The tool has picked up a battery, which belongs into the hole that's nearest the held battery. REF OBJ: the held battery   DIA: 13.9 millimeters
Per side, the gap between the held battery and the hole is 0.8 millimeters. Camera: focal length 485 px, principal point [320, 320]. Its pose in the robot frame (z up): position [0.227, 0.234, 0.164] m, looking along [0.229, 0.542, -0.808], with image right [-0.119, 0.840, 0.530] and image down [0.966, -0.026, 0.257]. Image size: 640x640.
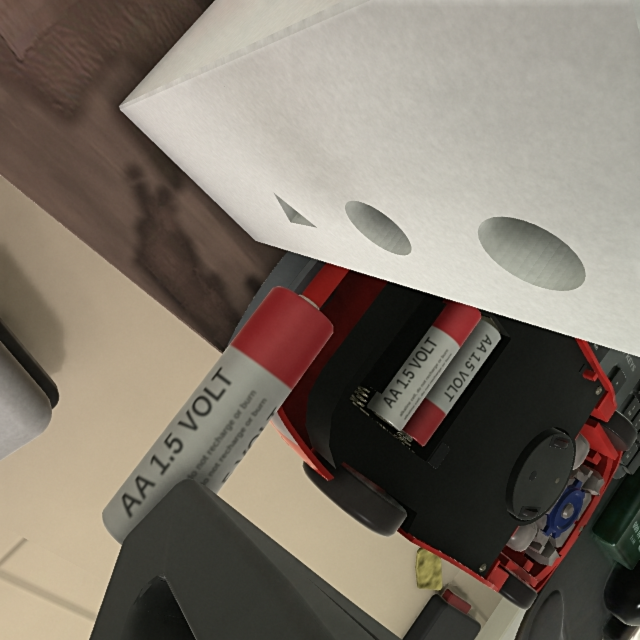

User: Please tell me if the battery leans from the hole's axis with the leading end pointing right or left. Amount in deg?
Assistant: left, 1.0°
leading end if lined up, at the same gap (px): [316, 308]
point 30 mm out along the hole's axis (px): [283, 352]
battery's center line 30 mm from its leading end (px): [209, 436]
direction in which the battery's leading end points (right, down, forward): [0.58, -0.79, 0.19]
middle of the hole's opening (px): [377, 229]
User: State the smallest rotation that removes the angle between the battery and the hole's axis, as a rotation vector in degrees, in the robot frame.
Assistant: [2, 2, 1]
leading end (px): [309, 302]
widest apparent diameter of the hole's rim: 81 px
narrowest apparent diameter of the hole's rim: 29 px
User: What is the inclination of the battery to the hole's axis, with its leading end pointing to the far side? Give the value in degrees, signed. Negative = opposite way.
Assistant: +2.6
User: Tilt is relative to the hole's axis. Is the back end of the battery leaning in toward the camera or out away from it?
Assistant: toward
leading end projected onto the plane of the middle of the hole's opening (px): [370, 222]
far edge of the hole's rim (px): [369, 239]
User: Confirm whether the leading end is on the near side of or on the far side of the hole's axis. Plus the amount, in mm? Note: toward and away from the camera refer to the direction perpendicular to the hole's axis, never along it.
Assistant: 0 mm
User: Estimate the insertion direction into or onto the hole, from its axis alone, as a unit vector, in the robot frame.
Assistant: [-0.80, 0.60, 0.00]
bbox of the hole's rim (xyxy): [345, 200, 411, 255]
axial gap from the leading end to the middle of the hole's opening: 20 mm
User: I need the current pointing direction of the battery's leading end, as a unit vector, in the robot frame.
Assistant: [-0.79, 0.61, -0.05]
